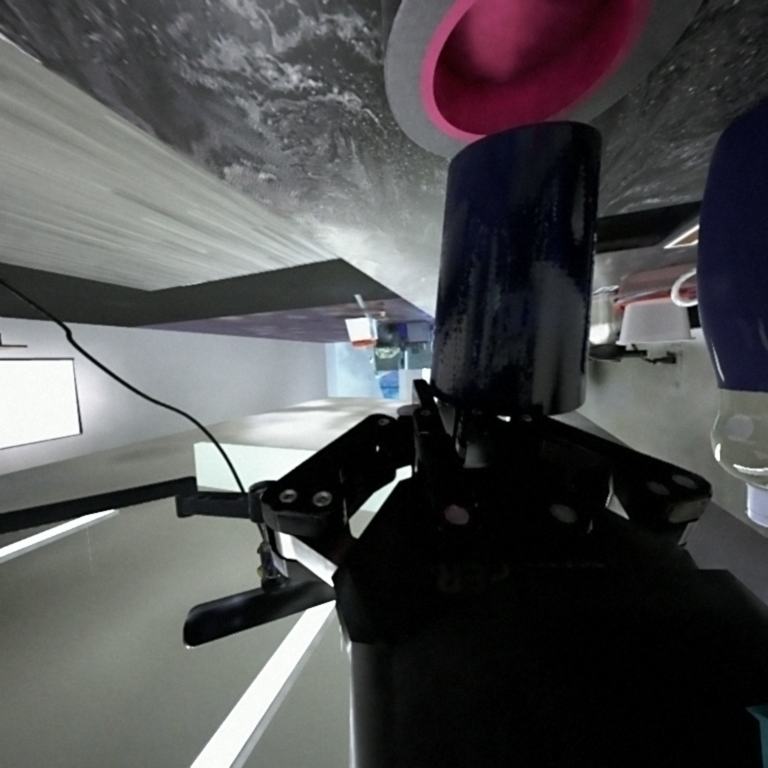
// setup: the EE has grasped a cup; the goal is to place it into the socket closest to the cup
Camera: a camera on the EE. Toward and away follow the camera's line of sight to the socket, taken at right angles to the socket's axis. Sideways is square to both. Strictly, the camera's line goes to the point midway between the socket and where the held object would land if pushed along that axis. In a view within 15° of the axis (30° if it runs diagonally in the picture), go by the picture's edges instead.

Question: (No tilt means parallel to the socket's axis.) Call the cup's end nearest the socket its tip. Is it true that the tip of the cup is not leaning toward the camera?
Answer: No
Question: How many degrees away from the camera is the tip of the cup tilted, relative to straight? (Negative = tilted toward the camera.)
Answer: -12°
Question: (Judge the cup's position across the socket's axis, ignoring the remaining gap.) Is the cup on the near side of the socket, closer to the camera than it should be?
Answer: No
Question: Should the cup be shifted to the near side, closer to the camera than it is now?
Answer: Yes
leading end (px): (518, 155)
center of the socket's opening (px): (521, 69)
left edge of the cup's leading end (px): (450, 169)
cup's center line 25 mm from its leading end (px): (513, 219)
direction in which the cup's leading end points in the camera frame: [-0.04, -0.96, -0.29]
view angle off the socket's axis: 51 degrees
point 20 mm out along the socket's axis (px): (521, 126)
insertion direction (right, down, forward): [-0.04, -1.00, -0.08]
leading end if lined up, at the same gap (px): (521, 128)
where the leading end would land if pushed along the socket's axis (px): (518, 104)
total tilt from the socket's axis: 13 degrees
